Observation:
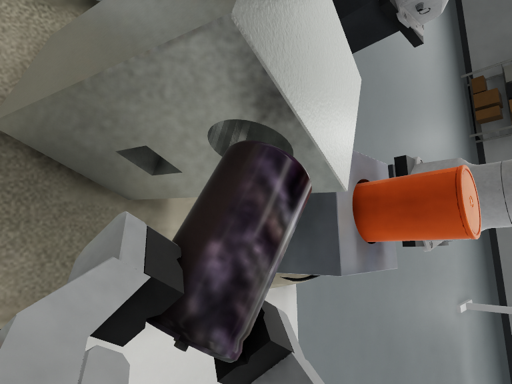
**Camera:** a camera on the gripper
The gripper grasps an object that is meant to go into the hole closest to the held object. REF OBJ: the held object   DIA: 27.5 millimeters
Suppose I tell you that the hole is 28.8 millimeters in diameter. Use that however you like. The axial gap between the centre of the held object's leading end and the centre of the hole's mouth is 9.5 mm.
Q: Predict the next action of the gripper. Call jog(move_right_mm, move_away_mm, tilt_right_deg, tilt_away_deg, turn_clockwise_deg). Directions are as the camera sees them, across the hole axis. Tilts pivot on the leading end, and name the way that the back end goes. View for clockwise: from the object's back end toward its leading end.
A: jog(-7.7, 7.2, 12, 0, 0)
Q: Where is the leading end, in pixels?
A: (270, 168)
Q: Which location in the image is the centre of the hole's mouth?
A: (250, 147)
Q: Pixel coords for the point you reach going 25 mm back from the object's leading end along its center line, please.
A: (231, 243)
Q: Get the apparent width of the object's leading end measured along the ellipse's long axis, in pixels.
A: 91
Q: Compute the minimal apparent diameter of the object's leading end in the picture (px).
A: 44
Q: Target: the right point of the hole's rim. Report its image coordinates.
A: (292, 159)
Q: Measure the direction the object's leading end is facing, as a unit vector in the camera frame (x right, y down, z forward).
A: [0.42, -0.82, 0.39]
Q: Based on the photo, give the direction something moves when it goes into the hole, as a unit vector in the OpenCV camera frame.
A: [0.23, -0.89, 0.40]
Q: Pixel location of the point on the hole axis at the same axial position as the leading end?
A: (242, 172)
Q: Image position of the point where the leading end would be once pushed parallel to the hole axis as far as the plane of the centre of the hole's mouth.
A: (276, 142)
